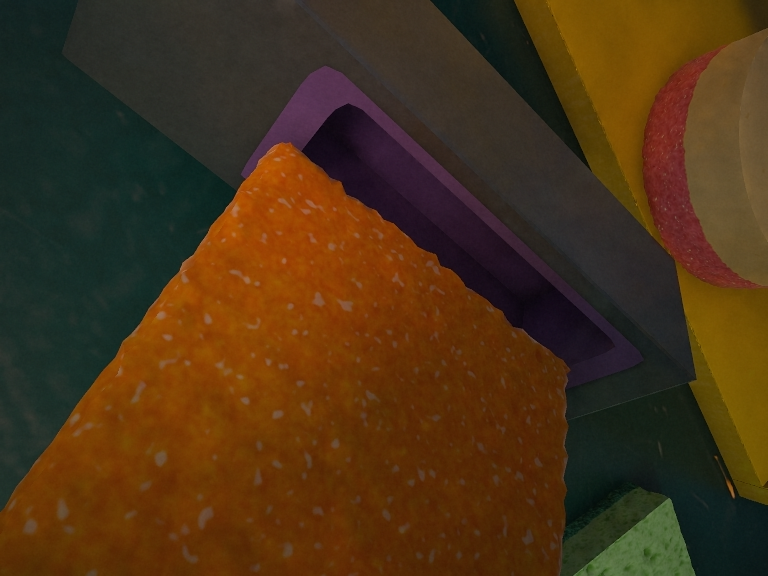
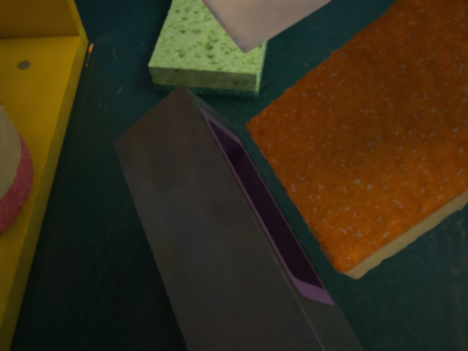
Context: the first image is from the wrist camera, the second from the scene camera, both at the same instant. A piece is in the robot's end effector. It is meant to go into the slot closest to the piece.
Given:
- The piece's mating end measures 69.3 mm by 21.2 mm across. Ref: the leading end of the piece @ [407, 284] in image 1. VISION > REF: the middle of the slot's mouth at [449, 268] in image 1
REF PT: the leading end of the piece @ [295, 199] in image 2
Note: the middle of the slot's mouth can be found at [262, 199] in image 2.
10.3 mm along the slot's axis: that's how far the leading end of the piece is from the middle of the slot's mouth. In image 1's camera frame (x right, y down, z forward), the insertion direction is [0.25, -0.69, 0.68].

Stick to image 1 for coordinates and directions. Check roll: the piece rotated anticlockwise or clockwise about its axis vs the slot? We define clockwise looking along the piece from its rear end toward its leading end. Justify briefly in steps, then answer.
Across its leading end, its midline runs from [257, 169] to [529, 378]
Matched to the slot, that would run from [259, 166] to [526, 379]
So it's rolled about 2° anticlockwise
So: Anticlockwise
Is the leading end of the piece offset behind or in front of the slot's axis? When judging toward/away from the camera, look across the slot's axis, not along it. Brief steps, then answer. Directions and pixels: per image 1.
Image 1: leading end at [407, 284], slot at [449, 268]
Image 2: leading end at [295, 199], slot at [262, 199]
Let g be the gap along the axis, d the offset away from image 1's camera, and s the offset to the right in image 1
s ≈ -7.0 mm
In image 1 it looks 4.8 mm out along the axis: 0.68 g + 0.73 d + 0.03 s = 4.8
In image 2 it looks 9.4 mm out along the axis: 0.97 g + 0.22 d = 9.4
Solving: g = 10.3 mm, d = -2.7 mm
So: In front
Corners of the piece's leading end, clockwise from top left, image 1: [286, 131], [571, 361], [493, 393], [232, 202]
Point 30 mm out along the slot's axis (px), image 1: [419, 388]
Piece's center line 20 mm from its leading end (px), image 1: [380, 369]
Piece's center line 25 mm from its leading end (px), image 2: [351, 157]
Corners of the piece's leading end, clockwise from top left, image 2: [242, 124], [265, 144], [354, 283], [334, 273]
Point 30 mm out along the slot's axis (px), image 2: [327, 150]
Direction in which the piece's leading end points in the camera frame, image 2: [-0.77, 0.60, 0.23]
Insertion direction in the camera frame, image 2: [-0.76, 0.60, 0.24]
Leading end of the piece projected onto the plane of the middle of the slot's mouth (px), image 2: [272, 216]
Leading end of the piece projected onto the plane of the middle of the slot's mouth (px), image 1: [418, 249]
